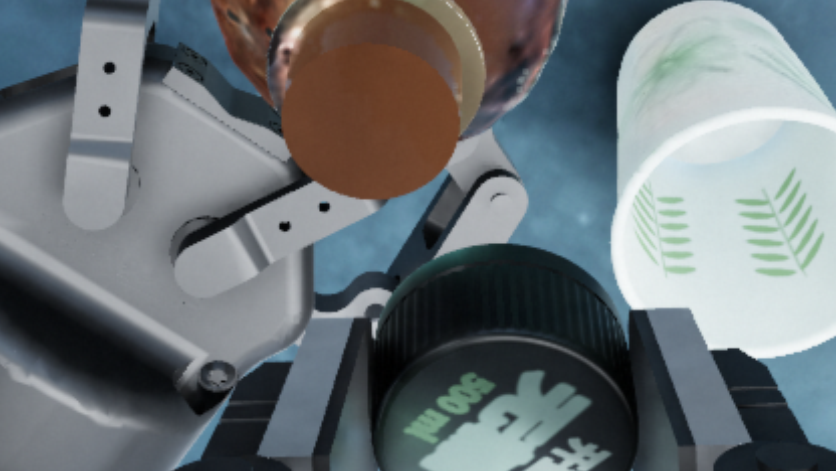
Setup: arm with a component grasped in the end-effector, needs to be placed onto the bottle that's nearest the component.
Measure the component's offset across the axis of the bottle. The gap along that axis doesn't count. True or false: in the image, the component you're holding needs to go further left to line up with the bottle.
True
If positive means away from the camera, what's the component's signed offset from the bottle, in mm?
+13 mm
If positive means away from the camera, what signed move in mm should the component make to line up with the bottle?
-13 mm
